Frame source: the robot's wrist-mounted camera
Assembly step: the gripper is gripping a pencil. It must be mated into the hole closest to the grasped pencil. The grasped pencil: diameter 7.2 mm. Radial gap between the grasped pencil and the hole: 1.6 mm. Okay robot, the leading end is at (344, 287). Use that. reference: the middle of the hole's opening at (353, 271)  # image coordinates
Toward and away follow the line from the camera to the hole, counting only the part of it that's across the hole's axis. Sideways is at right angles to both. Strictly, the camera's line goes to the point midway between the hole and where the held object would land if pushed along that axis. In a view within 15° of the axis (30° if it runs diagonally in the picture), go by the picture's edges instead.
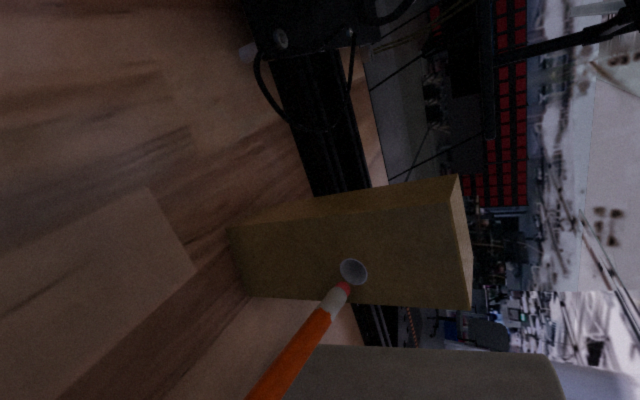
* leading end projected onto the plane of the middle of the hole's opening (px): (347, 282)
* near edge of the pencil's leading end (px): (347, 282)
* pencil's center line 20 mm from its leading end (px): (321, 318)
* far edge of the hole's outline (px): (347, 280)
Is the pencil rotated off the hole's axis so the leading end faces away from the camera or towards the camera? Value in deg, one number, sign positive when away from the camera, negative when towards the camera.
2.7
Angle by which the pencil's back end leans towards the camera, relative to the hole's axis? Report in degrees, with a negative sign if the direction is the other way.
2.7
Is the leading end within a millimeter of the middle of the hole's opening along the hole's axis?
no
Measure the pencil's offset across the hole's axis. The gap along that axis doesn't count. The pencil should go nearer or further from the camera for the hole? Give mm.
Nearer, 6 mm.
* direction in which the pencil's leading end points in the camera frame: [0.45, -0.26, 0.85]
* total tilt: 2.7 deg
